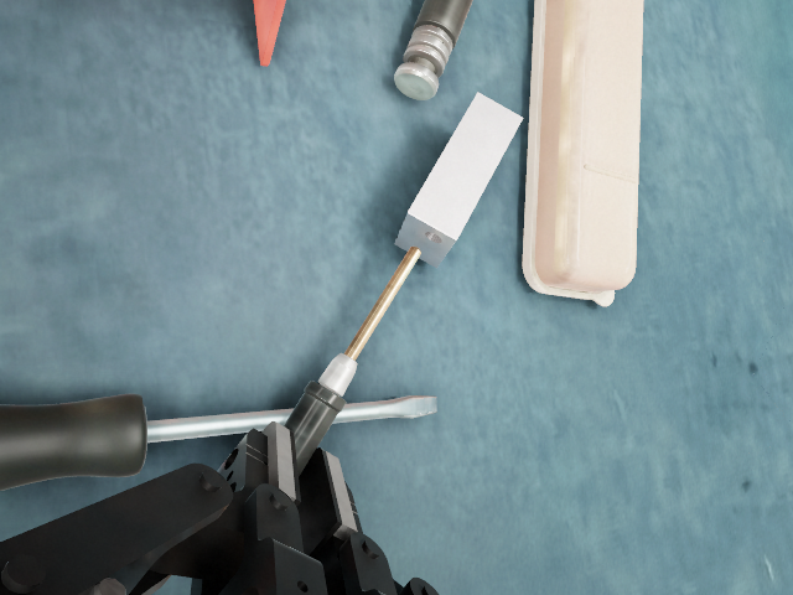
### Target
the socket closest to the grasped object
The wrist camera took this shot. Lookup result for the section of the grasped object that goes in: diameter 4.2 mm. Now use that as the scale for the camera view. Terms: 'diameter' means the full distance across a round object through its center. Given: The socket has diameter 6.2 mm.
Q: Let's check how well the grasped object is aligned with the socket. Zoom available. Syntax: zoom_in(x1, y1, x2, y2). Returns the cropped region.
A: zoom_in(360, 210, 490, 340)
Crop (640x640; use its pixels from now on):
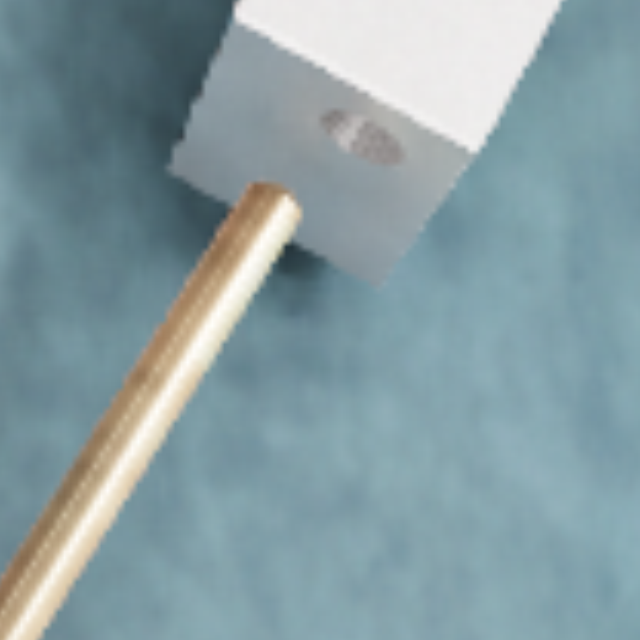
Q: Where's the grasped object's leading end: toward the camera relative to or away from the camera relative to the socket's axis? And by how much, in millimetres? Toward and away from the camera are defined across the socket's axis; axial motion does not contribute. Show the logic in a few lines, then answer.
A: Leading end at (282, 188), socket at (363, 138)
Gap along the axis ≈ 4.1 mm
Pushed straight in, it lands at (309, 141)
Its miss has a component of 29.1 px away from the camera
Scale that way ≈ 5.95 px/mm
Offset = 29.1 / 5.95 = 4.9 mm
=> away, 4.9 mm
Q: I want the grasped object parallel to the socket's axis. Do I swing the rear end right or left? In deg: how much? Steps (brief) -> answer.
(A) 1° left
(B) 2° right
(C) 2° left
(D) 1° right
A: Leading end at (282, 188)
30 mm back along its center line: (55, 550)
If it were straight, that would be at (73, 553)
The difference has a component of 17.5 px left
At about 15.11 px/mm, that's 17.5 / 15.11 = 1.2 mm
Its rear end leans asin(1.2 / 30) = 2° that way, so its leading end points right
=> B
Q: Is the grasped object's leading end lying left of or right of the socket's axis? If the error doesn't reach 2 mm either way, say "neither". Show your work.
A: Leading end at (282, 188), socket at (363, 138)
Gap along the axis ≈ 4.1 mm
Pushed straight in, it lands at (309, 141)
Its miss has a component of 45.3 px left
Scale that way ≈ 14.59 px/mm
Offset = 45.3 / 14.59 = 3.1 mm
=> left
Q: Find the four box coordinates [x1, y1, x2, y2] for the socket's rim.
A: [321, 110, 404, 166]
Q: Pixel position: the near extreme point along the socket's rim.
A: (373, 121)
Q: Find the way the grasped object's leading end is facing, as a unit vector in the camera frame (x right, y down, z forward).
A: [0.51, -0.83, 0.24]
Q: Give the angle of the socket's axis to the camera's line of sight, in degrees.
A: 66°
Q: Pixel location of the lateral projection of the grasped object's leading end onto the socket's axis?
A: (335, 186)
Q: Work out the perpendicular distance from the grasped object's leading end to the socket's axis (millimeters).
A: 5.8 mm
